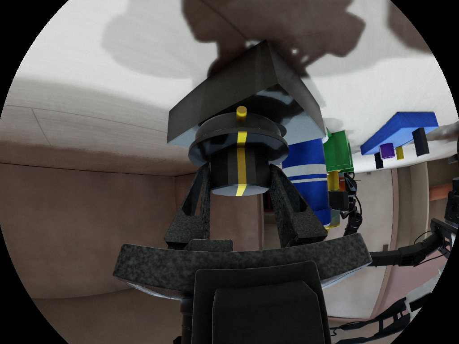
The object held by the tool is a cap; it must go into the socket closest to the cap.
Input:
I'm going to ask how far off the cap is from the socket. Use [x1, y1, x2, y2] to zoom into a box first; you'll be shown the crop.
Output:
[90, 0, 340, 250]
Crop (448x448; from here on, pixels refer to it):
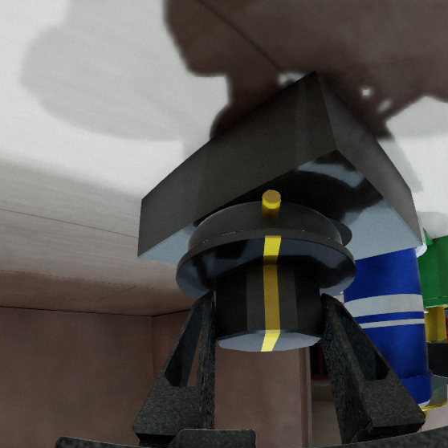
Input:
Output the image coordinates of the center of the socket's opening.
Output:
(283, 243)
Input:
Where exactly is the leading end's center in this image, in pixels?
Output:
(264, 244)
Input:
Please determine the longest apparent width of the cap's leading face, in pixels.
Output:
146
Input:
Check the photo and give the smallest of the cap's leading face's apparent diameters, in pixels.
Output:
74
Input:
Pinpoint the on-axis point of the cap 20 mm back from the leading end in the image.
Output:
(266, 284)
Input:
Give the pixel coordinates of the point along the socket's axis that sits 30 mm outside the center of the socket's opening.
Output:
(287, 293)
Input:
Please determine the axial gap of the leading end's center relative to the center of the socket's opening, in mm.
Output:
12
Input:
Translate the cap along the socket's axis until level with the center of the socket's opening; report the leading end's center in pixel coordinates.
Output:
(263, 221)
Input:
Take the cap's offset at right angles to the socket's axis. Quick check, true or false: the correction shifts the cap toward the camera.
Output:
False
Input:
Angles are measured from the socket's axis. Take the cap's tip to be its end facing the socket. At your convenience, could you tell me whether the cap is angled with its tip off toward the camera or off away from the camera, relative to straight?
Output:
Away
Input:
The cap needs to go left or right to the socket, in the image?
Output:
Right
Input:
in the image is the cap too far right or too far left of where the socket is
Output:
too far left
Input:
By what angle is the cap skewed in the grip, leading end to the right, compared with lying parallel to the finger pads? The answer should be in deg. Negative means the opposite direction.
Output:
0
